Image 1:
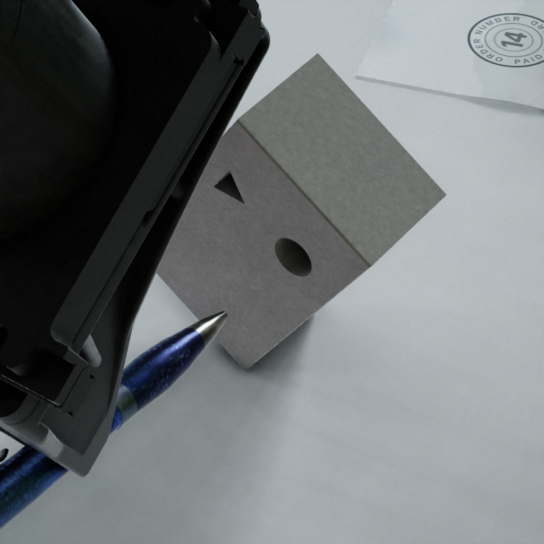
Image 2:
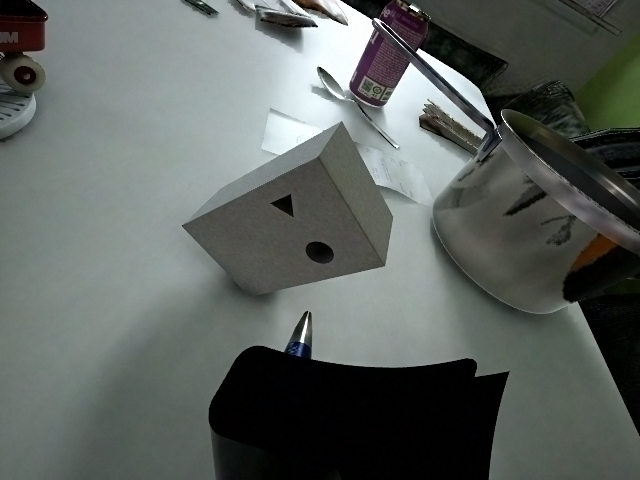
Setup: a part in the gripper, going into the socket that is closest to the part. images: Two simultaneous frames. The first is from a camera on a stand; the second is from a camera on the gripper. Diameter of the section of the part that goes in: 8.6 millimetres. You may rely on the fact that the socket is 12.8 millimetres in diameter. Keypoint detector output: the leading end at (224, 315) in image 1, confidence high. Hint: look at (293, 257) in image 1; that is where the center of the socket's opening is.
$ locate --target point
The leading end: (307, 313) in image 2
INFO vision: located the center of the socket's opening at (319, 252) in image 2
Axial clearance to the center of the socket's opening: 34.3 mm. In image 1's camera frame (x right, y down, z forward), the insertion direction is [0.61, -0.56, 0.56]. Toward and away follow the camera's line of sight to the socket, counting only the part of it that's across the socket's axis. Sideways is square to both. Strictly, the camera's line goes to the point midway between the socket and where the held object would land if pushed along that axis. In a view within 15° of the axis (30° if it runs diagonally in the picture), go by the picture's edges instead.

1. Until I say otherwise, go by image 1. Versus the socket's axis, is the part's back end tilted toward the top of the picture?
yes

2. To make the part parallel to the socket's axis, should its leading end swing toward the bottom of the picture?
no

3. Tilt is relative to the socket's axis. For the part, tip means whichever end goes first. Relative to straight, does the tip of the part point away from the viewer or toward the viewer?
away

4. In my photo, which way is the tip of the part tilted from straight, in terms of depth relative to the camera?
Away from the camera

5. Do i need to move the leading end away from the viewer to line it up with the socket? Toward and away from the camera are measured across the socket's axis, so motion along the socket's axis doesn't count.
yes
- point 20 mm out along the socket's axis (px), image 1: (248, 298)
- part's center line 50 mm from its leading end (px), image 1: (108, 409)
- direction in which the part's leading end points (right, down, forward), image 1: [0.56, -0.45, 0.70]
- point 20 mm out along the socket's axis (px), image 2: (305, 287)
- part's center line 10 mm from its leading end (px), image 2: (301, 338)
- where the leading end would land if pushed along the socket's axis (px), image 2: (333, 246)
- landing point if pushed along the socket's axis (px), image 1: (302, 243)
